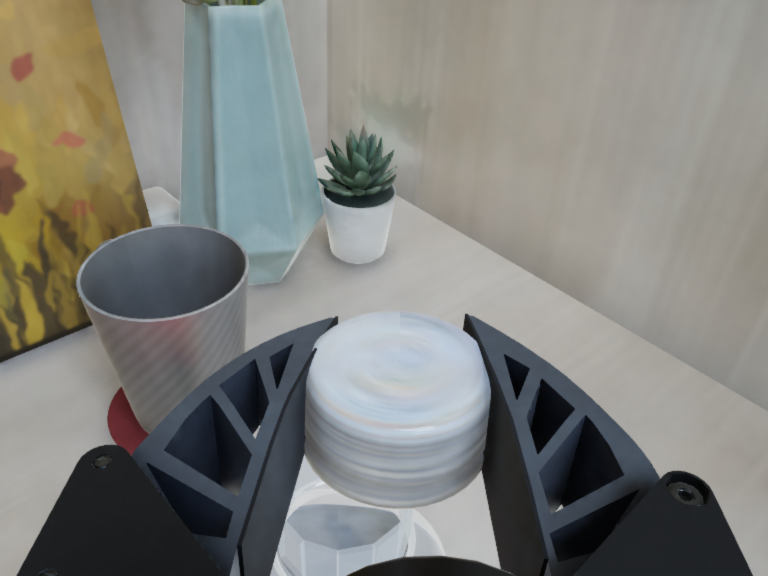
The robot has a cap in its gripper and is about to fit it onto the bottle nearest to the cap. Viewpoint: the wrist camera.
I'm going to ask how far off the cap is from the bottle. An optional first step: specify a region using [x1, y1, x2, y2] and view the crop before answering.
[100, 126, 550, 576]
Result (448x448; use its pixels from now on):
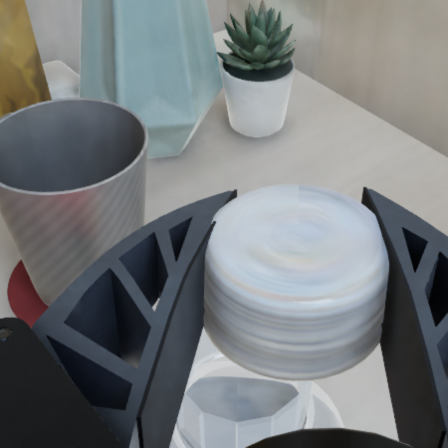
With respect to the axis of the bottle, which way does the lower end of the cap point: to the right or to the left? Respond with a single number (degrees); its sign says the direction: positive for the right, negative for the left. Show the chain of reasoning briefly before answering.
Lower end at (293, 307)
20 mm back along its center line: (298, 237)
If it were straight, that would be at (298, 241)
The difference has a component of 0.1 px to the left
At about 4.89 px/mm, that's 0.1 / 4.89 = 0.0 mm
Its rear end leans asin(0.0 / 20) = 0° that way
So: 0
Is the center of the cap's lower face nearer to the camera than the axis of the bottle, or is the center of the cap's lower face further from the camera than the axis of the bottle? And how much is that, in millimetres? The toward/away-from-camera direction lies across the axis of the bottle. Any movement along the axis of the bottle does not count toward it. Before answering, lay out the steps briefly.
Lower end at (293, 307), bottle at (242, 363)
Gap along the axis ≈ 27.0 mm
Pushed straight on, it lands at (288, 380)
Its miss has a component of 15.7 px nearer to the camera
Scale that way ≈ 3.43 px/mm
Offset = 15.7 / 3.43 = 4.6 mm
So: Nearer, 4.6 mm
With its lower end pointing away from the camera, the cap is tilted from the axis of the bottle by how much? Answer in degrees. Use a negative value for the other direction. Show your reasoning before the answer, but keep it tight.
If it were straight, the cap would be seen about 41° from end-on
It's seen about 45° from end-on
Its rear end leans 45 - 41 = 4° further from the camera, so its lower end points nearer to the camera
So: -4
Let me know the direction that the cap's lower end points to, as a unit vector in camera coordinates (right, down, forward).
[-0.04, 0.83, 0.55]
